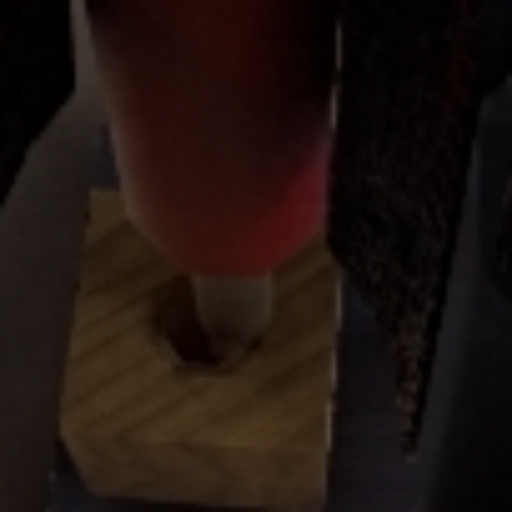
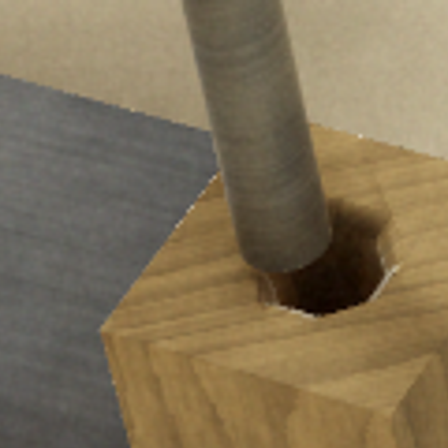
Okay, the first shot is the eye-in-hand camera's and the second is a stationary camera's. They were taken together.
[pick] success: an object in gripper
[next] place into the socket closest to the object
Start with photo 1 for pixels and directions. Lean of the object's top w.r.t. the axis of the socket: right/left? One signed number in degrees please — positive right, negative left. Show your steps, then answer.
Leading end at (234, 309)
50 mm back along its center line: (225, 149)
If it were straight, that would be at (215, 137)
The difference has a component of 8.6 px right
At about 11.3 px/mm, that's 8.6 / 11.3 = 0.8 mm
Its top leans asin(0.8 / 50) = 1° that way, so its leading end points left
=> 1

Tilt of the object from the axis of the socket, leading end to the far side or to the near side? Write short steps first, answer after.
If it were straight, the object would be seen about 18° from end-on
It's seen about 17° from end-on
Its top leans 18 - 17 = 1° to the near side, so its leading end points to the far side
=> Far side

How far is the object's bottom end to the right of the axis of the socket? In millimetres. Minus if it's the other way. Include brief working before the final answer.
Leading end at (234, 309), socket at (204, 317)
Gap along the axis ≈ 1.3 mm
Pushed straight in, it lands at (235, 313)
Its miss has a component of 30.7 px right
Scale that way ≈ 8.83 px/mm
Offset = 30.7 / 8.83 = 3.5 mm
=> 3.5

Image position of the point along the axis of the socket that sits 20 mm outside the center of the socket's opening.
(195, 259)

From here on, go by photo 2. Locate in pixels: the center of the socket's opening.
(325, 257)

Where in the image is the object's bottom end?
(285, 244)

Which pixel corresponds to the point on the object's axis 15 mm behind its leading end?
(257, 117)

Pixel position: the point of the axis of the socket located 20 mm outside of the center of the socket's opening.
(290, 92)

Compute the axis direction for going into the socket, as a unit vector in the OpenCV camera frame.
[0.19, 0.62, 0.76]

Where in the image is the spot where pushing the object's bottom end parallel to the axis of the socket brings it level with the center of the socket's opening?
(288, 254)
